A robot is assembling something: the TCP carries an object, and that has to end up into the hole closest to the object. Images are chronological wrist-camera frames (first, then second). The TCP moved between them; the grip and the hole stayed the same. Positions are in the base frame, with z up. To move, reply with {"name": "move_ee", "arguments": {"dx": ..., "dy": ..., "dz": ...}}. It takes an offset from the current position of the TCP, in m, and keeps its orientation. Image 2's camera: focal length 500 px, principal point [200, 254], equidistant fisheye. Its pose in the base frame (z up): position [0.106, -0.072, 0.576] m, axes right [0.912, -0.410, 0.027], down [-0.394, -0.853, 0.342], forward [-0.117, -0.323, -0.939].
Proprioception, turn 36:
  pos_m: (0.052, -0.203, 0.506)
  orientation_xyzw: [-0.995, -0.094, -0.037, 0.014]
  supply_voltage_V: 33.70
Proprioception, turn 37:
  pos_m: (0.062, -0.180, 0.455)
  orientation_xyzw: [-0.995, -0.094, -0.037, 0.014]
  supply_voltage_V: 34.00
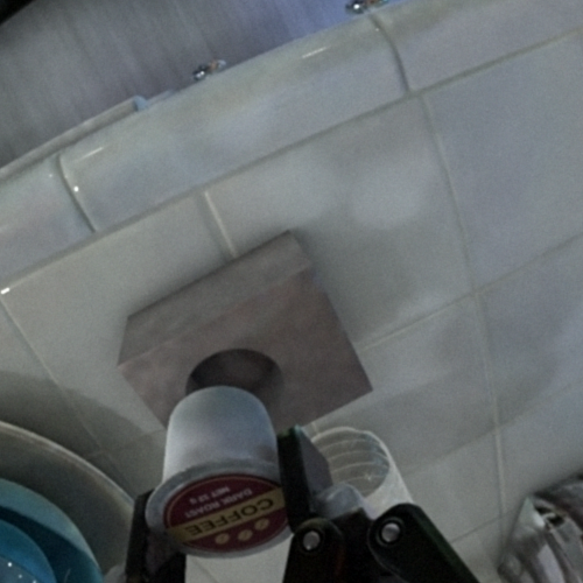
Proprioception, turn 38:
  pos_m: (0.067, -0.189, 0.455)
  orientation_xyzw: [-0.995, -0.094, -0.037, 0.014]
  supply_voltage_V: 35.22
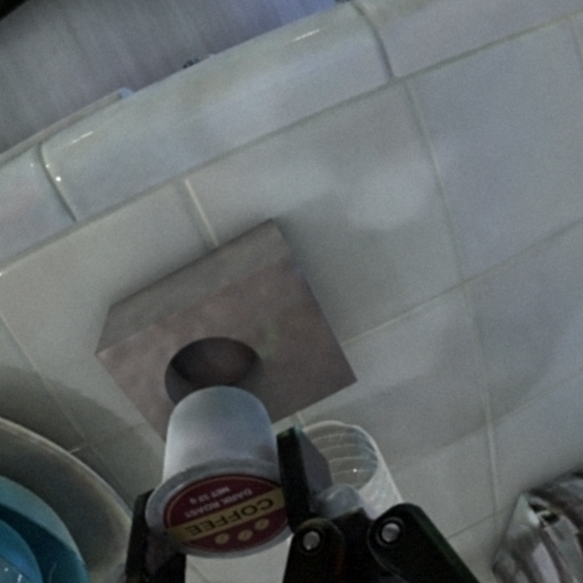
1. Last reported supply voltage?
35.22 V
